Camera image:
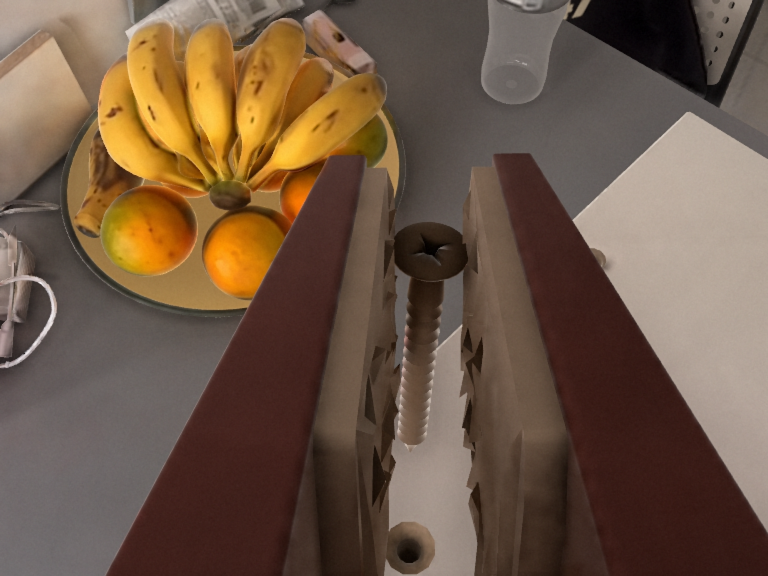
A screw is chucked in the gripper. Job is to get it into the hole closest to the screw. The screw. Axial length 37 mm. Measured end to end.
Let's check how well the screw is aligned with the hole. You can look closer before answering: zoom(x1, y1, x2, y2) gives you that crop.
zoom(210, 146, 640, 576)
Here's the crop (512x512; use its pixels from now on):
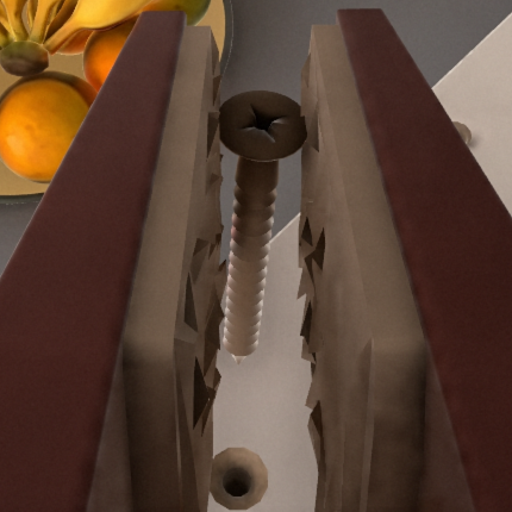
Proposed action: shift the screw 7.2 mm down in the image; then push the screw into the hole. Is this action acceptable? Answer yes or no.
No. Tilt the screw's top 12 degrees down in the image, pivoting on its lower end. Then make that move, and slide it straight in.
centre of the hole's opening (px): [237, 478]
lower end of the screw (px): [238, 365]
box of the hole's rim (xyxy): [211, 451, 263, 505]
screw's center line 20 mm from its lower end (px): [249, 252]
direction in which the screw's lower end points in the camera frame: [-0.02, 0.67, 0.74]
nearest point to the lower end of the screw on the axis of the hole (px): [243, 434]
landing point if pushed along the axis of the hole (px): [233, 419]
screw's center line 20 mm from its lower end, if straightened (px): [244, 294]
